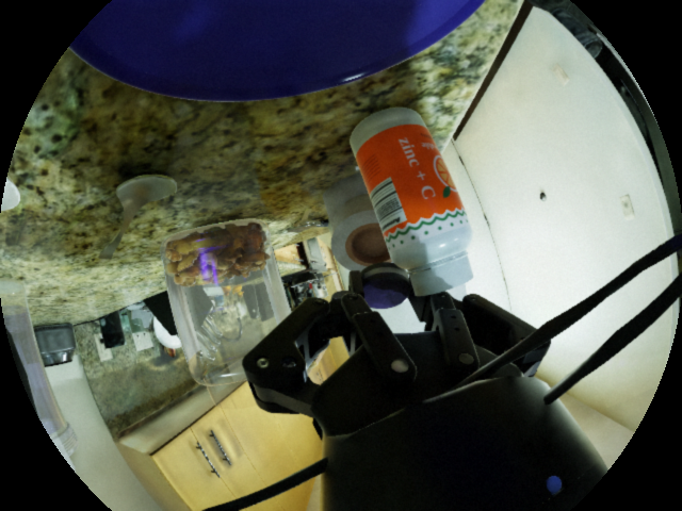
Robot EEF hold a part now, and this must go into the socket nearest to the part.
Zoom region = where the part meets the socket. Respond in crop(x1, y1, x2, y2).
crop(320, 200, 430, 310)
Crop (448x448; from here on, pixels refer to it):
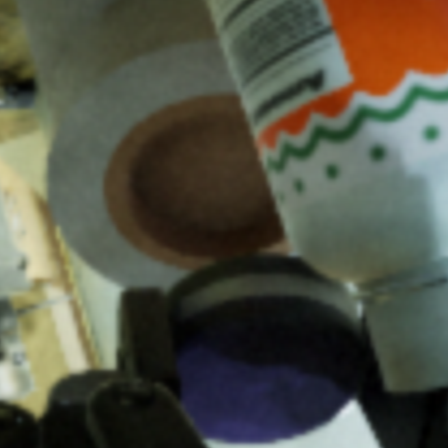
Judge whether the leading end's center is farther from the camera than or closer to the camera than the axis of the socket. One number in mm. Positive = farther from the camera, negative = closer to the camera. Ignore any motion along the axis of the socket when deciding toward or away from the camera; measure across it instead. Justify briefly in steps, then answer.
Leading end at [254, 325], socket at [222, 190]
Gap along the axis ≈ 31.7 mm
Pushed straight in, it lands at [241, 209]
Its miss has a component of 20.7 px farther from the camera
Scale that way ≈ 3.53 px/mm
Offset = 20.7 / 3.53 = 5.9 mm
Final answer: 5.9
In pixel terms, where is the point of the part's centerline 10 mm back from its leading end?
[259, 367]
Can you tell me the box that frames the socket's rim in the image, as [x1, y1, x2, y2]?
[124, 111, 318, 258]
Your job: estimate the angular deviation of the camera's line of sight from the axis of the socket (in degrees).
42
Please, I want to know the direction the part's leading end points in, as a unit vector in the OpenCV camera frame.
[0.02, -0.70, 0.71]
